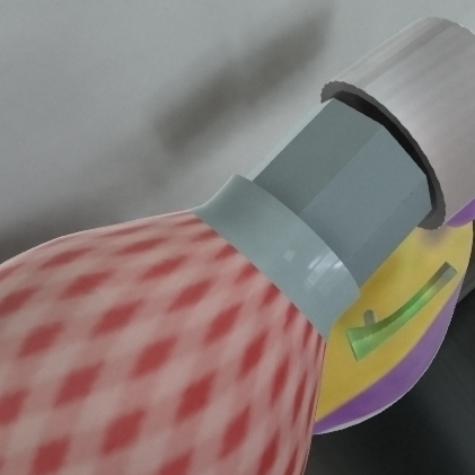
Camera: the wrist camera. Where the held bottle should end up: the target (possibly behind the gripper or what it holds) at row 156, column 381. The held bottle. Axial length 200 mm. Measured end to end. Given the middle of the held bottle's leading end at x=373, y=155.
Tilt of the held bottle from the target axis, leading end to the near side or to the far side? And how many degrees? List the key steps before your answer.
If it were straight, the held bottle would be seen about 68° from end-on
It's seen about 70° from end-on
Its back end leans 70 - 68 = 2° to the far side, so its leading end points to the near side
=> 2° to the near side

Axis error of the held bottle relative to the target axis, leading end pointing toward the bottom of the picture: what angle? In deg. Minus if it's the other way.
-8

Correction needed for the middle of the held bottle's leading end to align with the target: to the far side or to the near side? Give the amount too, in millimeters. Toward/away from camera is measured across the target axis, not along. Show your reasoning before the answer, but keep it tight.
Leading end at x=373, y=155, target at x=381, y=156
Gap along the axis ≈ 2.5 mm
Pushed straight in, it lands at x=384, y=147
Its miss has a component of 8.0 px to the near side
Scale that way ≈ 2.24 px/mm
Offset = 8.0 / 2.24 = 3.6 mm
=> 3.6 mm to the far side

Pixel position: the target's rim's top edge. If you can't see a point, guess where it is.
x=330, y=95

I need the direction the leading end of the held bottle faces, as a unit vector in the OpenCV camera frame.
[0.69, -0.71, -0.14]

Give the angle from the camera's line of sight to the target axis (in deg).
68

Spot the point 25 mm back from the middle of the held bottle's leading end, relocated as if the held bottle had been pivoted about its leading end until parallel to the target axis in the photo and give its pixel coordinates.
x=253, y=248

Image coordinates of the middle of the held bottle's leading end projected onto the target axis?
x=370, y=165

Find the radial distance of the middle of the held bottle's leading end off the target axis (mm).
3.7
